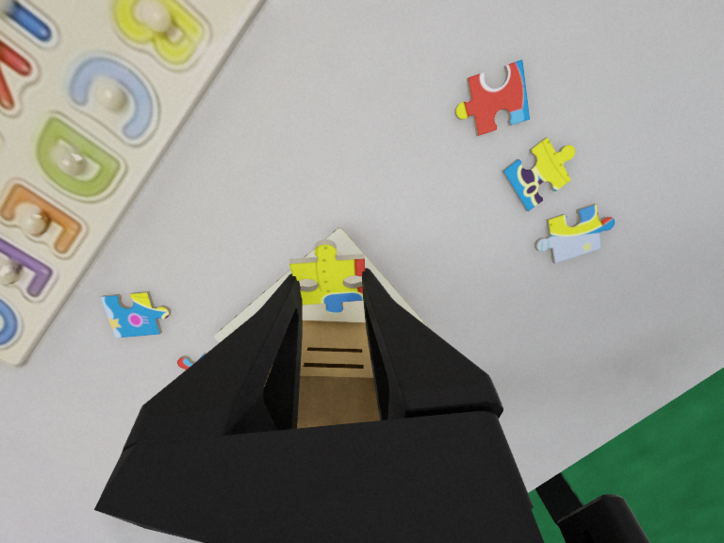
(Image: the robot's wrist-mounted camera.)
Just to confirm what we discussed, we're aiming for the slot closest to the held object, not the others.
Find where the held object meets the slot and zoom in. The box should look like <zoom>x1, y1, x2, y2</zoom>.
<zoom>260, 200, 460, 400</zoom>
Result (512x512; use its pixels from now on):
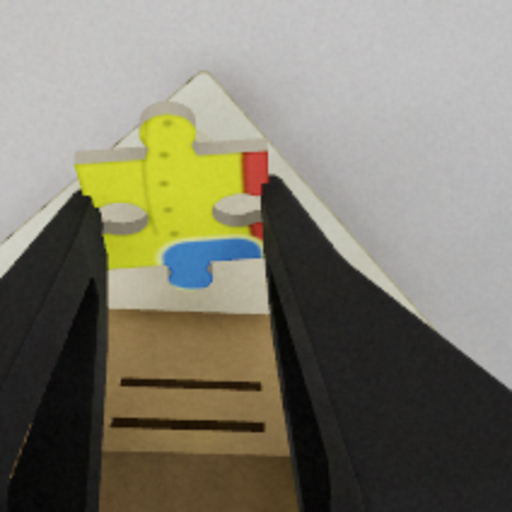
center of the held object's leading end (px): (192, 285)
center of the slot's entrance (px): (188, 424)
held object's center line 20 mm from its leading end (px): (182, 222)
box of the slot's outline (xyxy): [109, 417, 265, 432]
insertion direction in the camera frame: [-0.06, 0.95, 0.30]
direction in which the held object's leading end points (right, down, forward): [0.02, 0.62, 0.78]
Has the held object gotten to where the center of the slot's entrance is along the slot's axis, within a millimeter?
no
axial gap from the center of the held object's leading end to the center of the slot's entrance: 27.7 mm
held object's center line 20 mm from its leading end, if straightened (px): (196, 183)
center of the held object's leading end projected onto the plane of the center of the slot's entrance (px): (187, 413)
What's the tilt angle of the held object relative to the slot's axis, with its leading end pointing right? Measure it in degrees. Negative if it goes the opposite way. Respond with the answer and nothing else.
6
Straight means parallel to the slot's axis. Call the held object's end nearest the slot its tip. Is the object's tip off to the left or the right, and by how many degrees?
The right, 6°
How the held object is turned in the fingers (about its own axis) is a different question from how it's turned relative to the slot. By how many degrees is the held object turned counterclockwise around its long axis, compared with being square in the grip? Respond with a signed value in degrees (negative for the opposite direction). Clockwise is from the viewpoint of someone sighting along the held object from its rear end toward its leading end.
0
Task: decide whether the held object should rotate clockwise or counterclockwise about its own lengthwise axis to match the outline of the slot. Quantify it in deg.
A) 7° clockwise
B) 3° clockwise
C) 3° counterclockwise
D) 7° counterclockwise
B
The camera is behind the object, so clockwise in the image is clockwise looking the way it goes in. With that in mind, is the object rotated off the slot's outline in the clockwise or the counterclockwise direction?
It's rotated off in the counterclockwise direction.
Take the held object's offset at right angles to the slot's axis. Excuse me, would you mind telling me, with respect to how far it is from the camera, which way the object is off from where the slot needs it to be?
Too far from the camera
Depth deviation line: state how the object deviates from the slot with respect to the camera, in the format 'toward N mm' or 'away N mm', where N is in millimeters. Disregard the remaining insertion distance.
away 3.8 mm
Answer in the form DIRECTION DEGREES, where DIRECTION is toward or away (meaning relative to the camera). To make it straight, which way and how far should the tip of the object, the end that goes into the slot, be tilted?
toward 34
